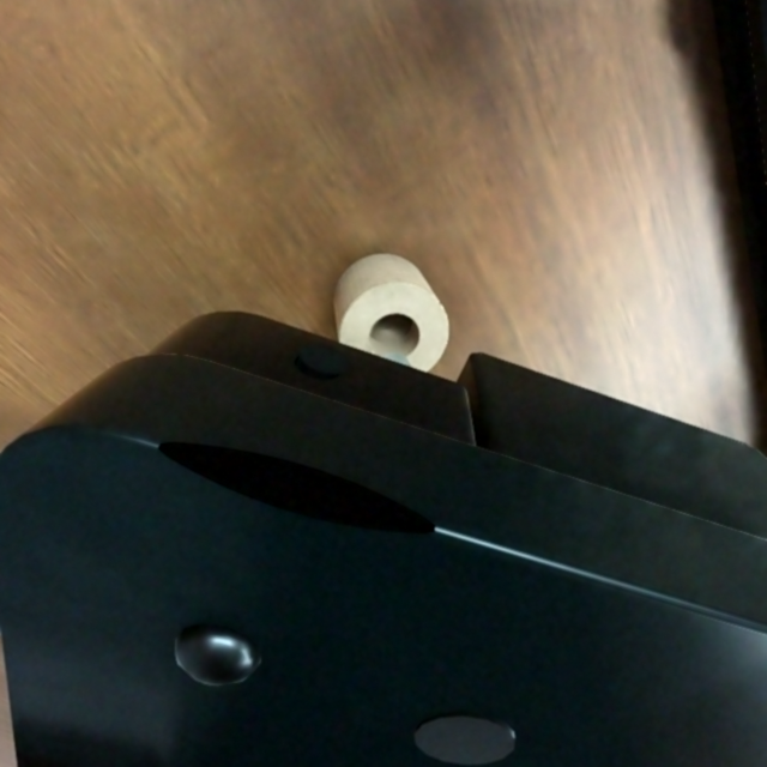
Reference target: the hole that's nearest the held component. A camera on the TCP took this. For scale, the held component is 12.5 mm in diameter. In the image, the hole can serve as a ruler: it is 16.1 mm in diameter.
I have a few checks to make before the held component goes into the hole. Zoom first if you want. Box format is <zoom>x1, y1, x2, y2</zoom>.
<zoom>320, 290, 450, 420</zoom>
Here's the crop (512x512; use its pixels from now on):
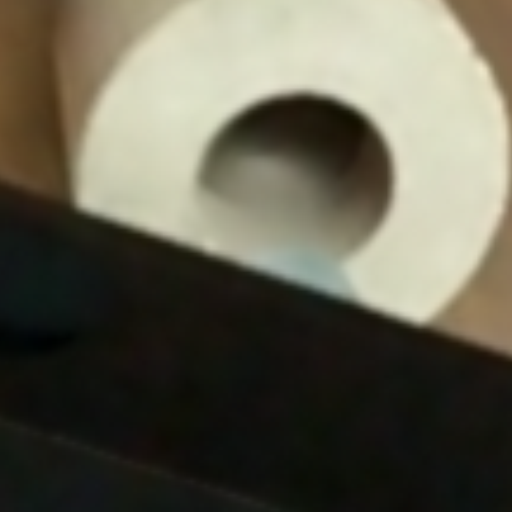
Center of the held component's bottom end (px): [278, 316]
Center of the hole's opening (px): [295, 187]
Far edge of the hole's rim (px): [322, 272]
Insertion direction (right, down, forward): [-0.13, -0.51, 0.85]
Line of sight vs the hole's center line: 27°
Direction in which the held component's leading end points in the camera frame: [-0.23, -0.53, 0.81]
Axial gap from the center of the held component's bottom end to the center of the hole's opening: 7.7 mm
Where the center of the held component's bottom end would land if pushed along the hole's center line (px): [264, 270]
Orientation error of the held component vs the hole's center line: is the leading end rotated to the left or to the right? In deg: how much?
5° left
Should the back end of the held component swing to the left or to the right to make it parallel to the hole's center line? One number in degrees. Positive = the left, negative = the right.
5
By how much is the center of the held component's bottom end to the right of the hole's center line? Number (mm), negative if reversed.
-4.4
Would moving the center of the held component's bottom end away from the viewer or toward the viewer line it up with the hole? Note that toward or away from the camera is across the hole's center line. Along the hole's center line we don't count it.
Toward
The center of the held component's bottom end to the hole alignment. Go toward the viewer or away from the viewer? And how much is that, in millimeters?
6.2 mm toward
